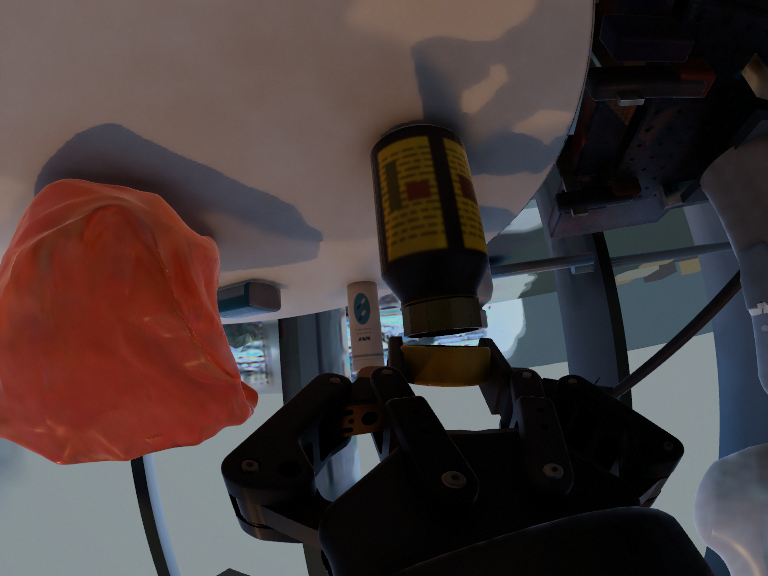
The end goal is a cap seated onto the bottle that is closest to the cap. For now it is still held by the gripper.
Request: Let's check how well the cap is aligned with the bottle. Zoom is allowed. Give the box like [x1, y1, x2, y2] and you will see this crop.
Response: [370, 260, 540, 430]
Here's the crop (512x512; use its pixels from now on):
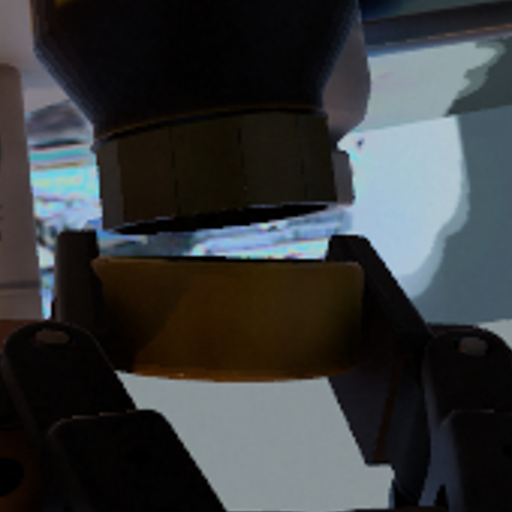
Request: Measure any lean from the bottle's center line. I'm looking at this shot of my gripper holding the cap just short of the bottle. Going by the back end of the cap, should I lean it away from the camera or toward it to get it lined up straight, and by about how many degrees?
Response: Toward the camera, 3.8°
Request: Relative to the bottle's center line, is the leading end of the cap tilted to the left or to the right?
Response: right
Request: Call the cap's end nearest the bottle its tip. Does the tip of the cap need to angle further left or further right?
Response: Further left
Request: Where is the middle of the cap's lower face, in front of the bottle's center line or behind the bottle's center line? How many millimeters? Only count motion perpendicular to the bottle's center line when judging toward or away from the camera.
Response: Can't tell exactly from this view: somewhere between 15.0 mm in front and 10.0 mm behind. I'd look again from closer, or from another side.
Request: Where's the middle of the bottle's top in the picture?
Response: (221, 221)
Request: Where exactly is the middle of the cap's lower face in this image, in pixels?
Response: (226, 258)
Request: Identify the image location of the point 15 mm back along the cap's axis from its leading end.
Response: (221, 355)
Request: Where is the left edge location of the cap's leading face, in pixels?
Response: (89, 252)
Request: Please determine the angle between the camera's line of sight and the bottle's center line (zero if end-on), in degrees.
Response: 85.5 degrees
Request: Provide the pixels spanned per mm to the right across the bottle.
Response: 6.6
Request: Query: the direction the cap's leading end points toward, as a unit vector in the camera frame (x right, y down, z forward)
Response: [0.05, -0.99, 0.14]
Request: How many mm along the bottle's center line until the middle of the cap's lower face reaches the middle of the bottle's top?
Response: 5.6 mm
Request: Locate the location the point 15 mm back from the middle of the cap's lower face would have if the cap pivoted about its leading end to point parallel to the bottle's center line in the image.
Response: (236, 355)
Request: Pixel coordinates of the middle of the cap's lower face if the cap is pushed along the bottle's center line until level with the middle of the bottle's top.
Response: (222, 221)
